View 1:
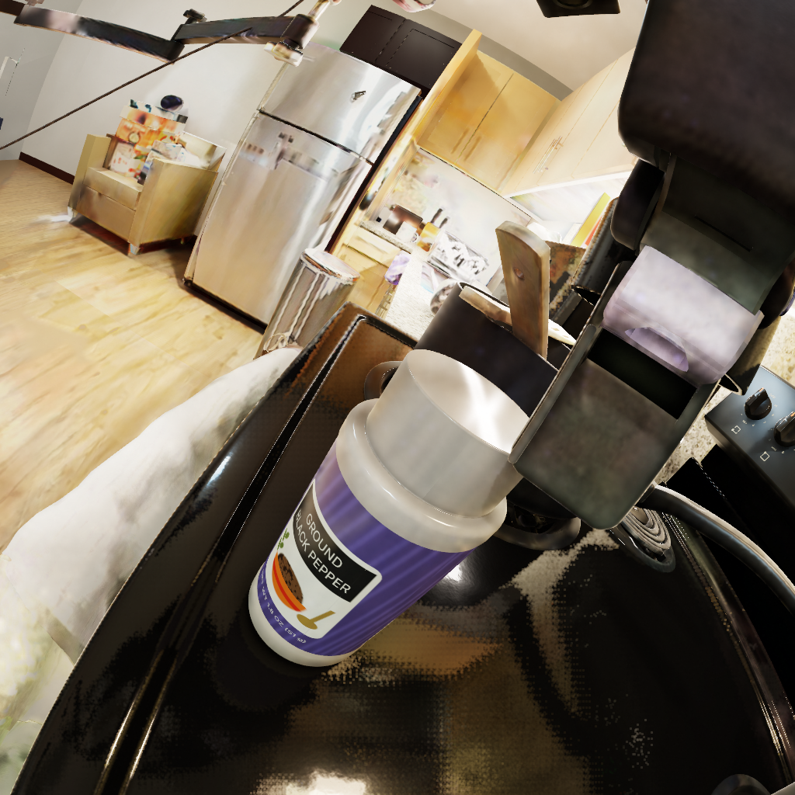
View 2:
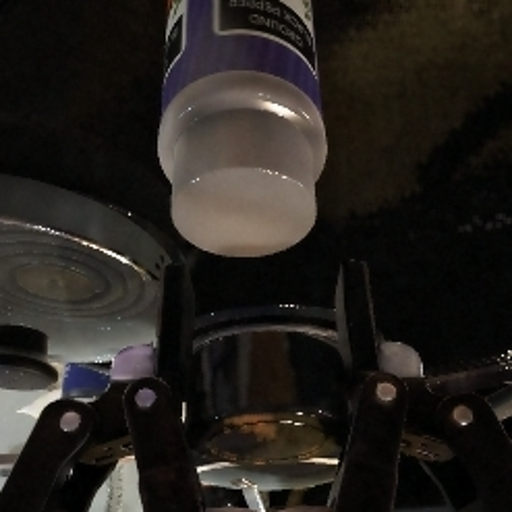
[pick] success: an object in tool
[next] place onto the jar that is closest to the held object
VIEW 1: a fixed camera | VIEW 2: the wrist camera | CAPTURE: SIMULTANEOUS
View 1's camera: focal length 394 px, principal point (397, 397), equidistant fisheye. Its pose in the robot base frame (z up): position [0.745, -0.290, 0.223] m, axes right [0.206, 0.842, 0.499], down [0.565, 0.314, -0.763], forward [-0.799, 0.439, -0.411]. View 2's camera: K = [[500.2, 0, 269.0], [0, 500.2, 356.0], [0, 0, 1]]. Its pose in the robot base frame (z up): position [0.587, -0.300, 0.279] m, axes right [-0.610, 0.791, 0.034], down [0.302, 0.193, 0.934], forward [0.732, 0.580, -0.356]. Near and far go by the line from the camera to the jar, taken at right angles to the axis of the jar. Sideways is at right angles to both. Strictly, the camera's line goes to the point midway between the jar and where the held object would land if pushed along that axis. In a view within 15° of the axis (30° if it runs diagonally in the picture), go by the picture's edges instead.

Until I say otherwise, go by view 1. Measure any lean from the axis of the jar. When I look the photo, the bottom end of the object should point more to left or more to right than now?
left

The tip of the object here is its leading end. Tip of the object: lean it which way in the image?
Left

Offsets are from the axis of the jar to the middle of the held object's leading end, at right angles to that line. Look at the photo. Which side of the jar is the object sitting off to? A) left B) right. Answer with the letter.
B

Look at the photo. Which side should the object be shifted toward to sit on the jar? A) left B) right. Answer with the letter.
A

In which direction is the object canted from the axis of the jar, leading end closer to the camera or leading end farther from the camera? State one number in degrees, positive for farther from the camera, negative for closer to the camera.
-1

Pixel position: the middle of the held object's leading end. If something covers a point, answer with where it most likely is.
(657, 338)

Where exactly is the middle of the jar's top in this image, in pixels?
(478, 399)

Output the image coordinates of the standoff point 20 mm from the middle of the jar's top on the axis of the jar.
(530, 328)

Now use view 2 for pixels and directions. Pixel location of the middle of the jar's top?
(244, 218)

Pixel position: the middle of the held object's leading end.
(265, 370)

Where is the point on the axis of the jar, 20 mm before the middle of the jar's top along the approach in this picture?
(245, 284)

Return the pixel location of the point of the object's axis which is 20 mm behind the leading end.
(267, 437)

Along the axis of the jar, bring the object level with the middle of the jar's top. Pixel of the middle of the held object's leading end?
(261, 263)

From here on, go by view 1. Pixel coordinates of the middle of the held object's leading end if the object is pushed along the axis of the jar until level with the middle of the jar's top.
(558, 462)

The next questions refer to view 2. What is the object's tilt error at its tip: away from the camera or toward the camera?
The tip is off by 8° away from the camera.

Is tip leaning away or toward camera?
away
